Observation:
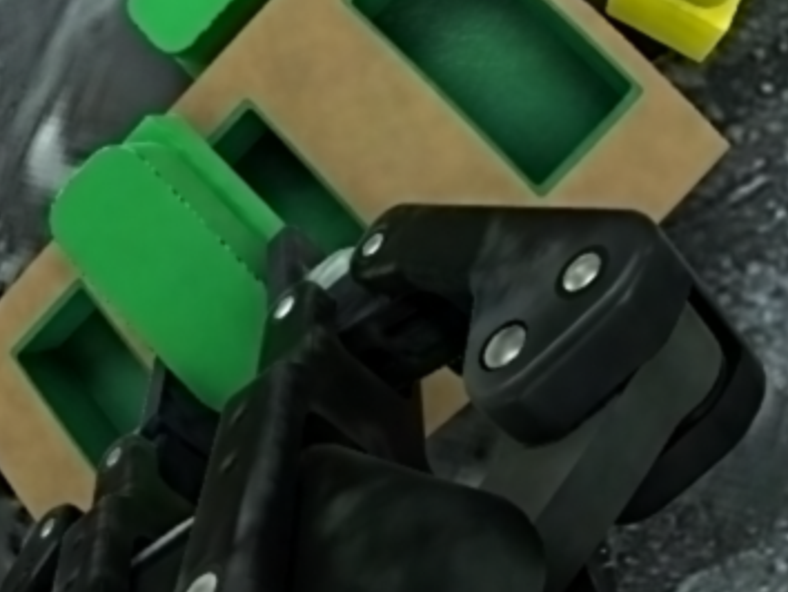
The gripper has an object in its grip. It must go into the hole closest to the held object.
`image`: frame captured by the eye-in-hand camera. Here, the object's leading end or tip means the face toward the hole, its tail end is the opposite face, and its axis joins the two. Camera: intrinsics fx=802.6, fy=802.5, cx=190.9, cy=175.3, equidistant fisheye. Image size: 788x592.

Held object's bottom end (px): (223, 251)
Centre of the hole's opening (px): (288, 243)
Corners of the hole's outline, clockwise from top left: (250, 106), (424, 297), (326, 385), (166, 195)
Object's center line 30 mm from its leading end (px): (181, 276)
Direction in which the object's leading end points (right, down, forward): [0.33, -0.08, 0.94]
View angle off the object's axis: 19.4°
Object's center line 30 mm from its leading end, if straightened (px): (165, 254)
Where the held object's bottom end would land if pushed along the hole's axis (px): (240, 250)

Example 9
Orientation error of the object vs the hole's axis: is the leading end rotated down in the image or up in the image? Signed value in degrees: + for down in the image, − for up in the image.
-8.6

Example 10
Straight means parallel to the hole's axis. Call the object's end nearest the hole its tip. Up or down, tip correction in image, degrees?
Down 8.6°

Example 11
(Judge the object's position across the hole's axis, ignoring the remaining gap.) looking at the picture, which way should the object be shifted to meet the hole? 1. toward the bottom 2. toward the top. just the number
2

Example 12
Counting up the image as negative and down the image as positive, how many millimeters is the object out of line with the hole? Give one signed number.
+1 mm

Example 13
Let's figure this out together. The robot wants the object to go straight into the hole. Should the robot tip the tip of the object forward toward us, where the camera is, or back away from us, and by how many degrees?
Forward toward us, 6.1 degrees.

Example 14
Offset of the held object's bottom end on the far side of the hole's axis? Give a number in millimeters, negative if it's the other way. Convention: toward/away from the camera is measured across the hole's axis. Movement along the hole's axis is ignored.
13

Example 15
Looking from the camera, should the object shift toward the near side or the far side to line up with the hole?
Near side
